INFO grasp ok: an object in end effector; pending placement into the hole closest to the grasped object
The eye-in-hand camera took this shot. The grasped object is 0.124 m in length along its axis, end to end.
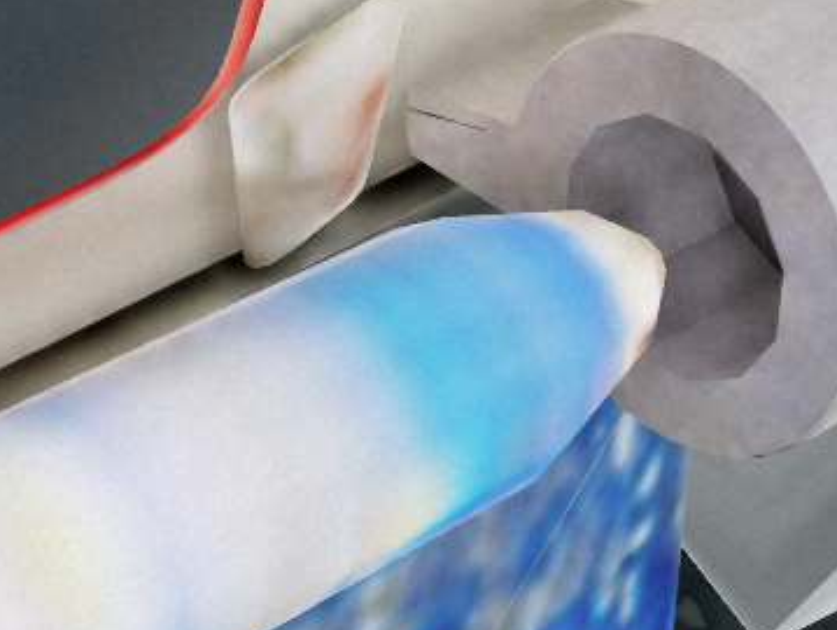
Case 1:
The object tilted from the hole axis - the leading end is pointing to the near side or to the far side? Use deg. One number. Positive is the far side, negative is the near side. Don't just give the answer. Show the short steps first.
Leading end at (637, 266)
50 mm back along its center line: (216, 482)
If it were straight, that would be at (179, 508)
The difference has a component of 39.0 px to the near side
At about 5.39 px/mm, that's 39.0 / 5.39 = 7.2 mm
Its tail end leans asin(7.2 / 50) = 8° that way, so its leading end points to the far side
So: 8
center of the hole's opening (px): (668, 251)
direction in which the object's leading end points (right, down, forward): [0.80, -0.40, 0.44]
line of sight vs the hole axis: 51 deg
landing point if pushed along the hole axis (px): (666, 250)
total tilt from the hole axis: 8 deg
